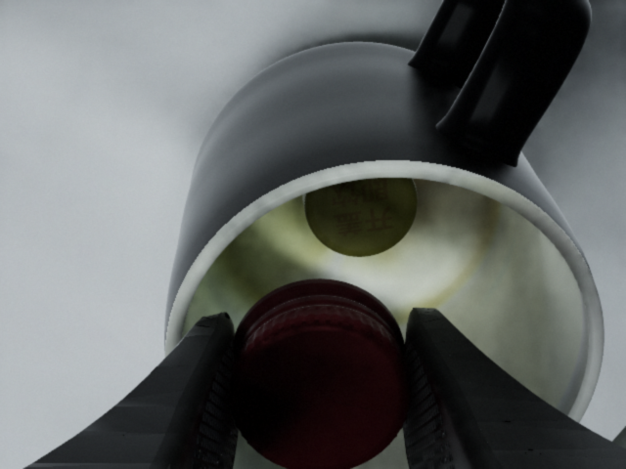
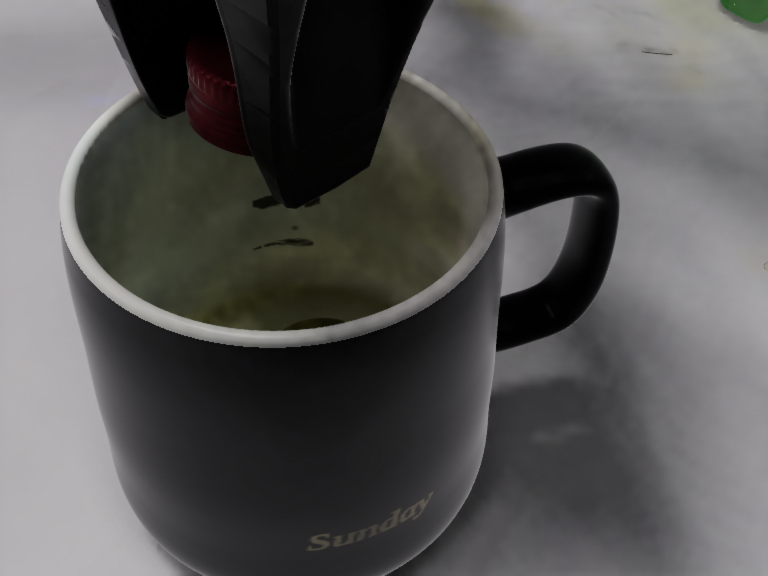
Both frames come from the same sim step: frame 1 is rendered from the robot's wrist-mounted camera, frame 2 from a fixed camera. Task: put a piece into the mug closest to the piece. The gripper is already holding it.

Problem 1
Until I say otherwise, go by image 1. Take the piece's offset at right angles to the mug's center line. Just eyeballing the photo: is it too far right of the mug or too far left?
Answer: It's too far left.

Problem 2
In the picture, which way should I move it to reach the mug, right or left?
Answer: right

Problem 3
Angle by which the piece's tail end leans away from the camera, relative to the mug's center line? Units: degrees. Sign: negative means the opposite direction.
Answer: -5

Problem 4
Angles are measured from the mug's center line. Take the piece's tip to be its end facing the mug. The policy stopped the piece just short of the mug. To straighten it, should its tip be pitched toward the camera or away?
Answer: Its tip should be pitched toward the camera.

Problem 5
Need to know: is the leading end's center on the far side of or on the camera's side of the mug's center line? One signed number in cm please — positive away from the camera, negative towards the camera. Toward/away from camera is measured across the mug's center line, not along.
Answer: -0.7

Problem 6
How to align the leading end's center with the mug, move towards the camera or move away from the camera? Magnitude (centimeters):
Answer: Away, 0.7 cm

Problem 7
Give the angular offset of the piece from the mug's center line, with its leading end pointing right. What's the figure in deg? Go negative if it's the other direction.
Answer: -1

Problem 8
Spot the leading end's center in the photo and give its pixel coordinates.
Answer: x=318, y=358

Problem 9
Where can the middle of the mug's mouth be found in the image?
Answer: x=385, y=371

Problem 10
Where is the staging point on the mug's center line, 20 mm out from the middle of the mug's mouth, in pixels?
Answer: x=398, y=447

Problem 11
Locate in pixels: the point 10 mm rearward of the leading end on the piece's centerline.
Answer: x=320, y=389

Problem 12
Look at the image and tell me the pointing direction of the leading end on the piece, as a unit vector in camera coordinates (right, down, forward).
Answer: [-0.02, -0.33, 0.94]

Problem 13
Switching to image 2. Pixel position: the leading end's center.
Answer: x=267, y=109

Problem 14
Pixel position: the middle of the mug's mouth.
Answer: x=285, y=169

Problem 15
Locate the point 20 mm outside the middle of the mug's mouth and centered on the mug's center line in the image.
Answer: x=279, y=77

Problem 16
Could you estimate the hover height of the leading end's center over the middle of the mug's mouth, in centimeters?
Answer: 0.4 cm

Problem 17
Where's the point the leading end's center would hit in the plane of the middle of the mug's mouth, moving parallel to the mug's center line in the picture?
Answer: x=269, y=125

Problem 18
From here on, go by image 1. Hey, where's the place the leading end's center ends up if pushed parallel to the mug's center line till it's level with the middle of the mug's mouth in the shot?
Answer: x=317, y=346
